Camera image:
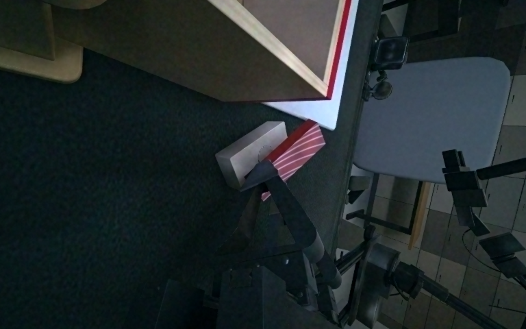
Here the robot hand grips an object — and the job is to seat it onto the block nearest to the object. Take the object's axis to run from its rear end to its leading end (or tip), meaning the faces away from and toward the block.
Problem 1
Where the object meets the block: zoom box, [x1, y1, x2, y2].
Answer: [220, 70, 380, 230]
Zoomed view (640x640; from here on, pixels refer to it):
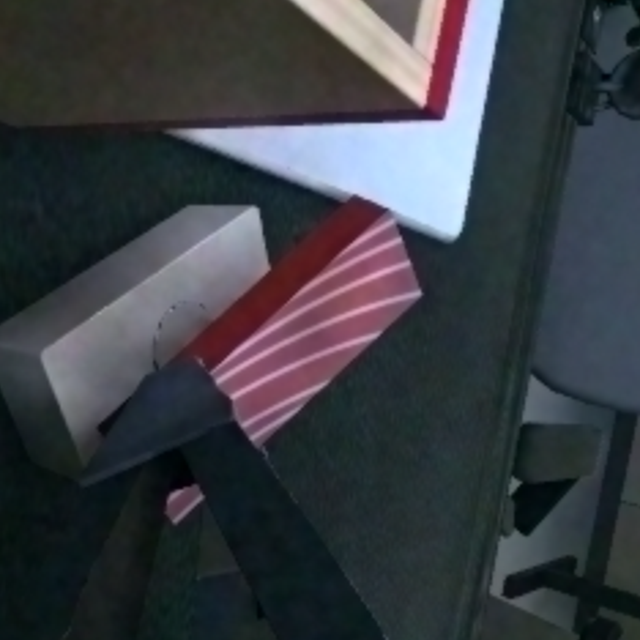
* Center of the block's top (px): (183, 341)
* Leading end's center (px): (253, 346)
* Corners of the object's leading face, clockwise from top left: (94, 427), (356, 191), (387, 276), (152, 497)
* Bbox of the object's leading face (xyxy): [94, 191, 387, 497]
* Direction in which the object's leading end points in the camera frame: [-0.52, -0.38, 0.76]
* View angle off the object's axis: 44 deg
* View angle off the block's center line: 47 deg
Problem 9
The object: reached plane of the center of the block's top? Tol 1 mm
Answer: No
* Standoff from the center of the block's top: 18 mm
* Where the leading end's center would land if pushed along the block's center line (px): (194, 335)
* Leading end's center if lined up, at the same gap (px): (243, 352)
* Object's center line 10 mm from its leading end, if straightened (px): (291, 352)
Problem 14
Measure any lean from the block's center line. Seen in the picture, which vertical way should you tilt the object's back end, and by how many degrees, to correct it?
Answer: Up, 14°
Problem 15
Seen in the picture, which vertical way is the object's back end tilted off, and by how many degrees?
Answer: Down, 14°
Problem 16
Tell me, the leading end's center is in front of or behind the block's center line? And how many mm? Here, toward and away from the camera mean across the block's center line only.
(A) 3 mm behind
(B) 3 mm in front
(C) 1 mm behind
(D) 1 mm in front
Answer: A
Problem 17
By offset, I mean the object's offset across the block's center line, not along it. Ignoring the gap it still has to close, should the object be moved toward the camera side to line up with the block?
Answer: Yes
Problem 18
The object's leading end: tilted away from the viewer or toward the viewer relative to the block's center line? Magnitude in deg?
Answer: Away, 9 deg
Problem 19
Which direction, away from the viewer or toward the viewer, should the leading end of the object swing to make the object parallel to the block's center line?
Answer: Toward
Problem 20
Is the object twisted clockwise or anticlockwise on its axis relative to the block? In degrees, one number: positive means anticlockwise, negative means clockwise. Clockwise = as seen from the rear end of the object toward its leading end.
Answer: 18
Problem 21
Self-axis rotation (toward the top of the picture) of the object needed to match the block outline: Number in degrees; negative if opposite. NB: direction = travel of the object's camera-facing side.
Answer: 18
